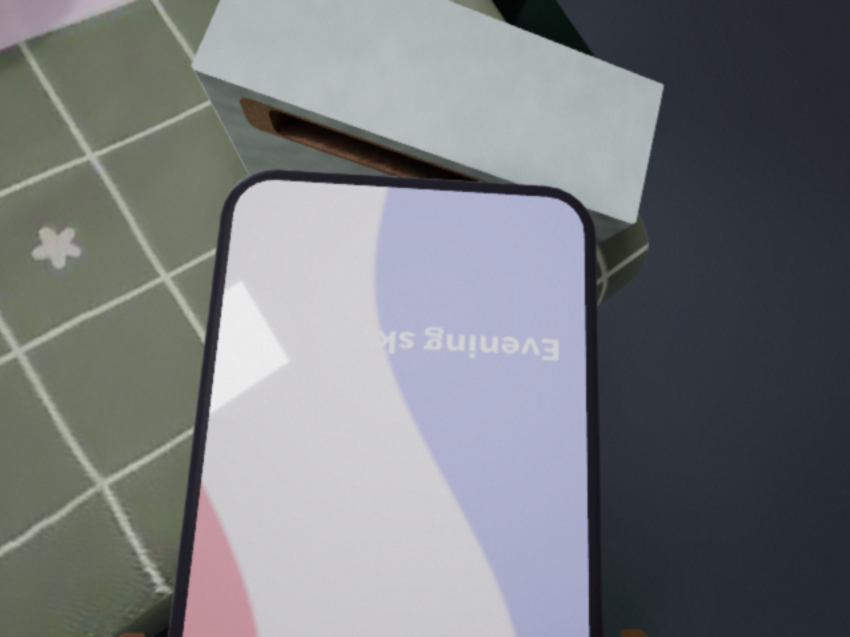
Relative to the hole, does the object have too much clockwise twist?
No.

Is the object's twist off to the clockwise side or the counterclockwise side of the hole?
counterclockwise

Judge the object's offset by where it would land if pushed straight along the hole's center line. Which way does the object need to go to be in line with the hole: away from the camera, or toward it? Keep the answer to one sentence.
It needs to go away from the camera.

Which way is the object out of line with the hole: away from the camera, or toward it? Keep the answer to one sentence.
It is out of line toward the camera.

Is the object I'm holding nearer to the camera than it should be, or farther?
It's nearer than it should be.

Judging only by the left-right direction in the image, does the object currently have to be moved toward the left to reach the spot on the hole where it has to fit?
Yes

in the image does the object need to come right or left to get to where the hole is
left

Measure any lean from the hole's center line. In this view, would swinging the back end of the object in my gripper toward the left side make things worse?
No
